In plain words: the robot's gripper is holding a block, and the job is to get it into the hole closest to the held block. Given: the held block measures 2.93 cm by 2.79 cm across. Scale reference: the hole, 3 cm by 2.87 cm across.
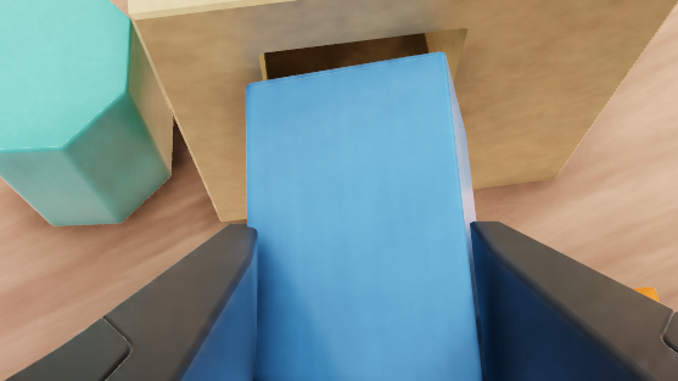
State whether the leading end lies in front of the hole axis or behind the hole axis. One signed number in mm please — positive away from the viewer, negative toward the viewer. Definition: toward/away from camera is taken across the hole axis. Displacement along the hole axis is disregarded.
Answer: 0.6
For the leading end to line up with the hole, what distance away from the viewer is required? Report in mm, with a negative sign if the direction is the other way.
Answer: -0.6
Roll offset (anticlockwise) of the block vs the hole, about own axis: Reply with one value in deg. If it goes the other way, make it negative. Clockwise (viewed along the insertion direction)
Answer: 14
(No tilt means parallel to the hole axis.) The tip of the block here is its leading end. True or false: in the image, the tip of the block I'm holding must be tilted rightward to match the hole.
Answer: False
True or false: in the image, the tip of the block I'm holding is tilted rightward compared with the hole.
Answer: True
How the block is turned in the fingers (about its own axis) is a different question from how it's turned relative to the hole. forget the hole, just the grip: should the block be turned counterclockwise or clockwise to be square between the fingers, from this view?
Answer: clockwise
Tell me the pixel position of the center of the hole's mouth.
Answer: (361, 91)
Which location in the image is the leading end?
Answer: (363, 107)
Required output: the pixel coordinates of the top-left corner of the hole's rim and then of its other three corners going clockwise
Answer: (258, 53), (468, 27), (442, 121), (274, 142)
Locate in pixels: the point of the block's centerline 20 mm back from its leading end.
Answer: (372, 235)
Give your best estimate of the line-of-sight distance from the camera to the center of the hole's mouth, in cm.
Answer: 12.3 cm
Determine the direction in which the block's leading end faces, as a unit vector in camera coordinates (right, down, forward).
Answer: [-0.04, -0.93, 0.36]
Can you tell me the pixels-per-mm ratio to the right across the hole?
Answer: 6.6
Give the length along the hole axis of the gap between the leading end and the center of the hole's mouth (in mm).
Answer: 2.5
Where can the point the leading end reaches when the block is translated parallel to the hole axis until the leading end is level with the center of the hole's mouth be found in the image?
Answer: (361, 93)
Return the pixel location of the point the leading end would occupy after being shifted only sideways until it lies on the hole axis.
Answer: (363, 106)
